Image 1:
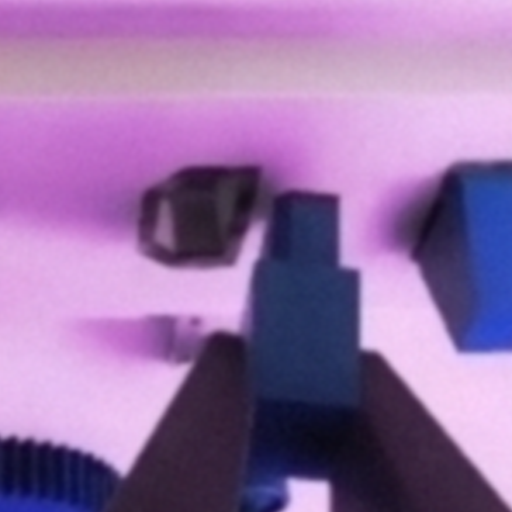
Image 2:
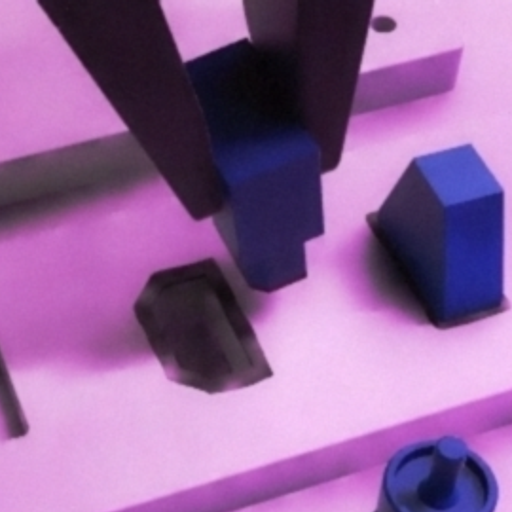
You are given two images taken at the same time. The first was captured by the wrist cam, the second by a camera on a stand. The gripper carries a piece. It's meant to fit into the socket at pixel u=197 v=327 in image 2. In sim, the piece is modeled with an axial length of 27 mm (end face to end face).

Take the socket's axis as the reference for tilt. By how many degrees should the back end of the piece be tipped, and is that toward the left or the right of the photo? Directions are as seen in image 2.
8°, toward the right.
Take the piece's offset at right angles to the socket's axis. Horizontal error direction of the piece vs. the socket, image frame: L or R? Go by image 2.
R
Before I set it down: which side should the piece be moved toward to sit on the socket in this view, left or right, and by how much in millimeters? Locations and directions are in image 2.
Left, 7.6 millimeters
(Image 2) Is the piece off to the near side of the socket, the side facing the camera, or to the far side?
far
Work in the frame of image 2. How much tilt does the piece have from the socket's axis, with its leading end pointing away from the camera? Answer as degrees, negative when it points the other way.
6
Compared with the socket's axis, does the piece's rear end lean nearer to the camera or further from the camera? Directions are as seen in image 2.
nearer
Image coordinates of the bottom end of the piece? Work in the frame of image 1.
(297, 227)
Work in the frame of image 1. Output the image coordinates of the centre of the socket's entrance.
(194, 219)
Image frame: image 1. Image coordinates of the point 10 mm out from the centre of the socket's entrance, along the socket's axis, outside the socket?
(202, 290)
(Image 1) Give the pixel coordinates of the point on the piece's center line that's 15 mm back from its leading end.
(293, 342)
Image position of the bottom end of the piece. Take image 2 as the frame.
(256, 245)
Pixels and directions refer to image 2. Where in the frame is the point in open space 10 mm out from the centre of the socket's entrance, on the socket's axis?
(198, 278)
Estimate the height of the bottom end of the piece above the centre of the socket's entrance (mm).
5.7 mm
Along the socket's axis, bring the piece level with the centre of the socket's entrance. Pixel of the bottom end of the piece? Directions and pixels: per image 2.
(254, 273)
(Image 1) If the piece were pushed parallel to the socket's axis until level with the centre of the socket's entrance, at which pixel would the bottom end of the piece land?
(291, 188)
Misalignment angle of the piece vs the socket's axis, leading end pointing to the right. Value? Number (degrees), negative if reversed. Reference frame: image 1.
10
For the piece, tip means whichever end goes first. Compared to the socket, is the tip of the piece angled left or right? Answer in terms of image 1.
Right.
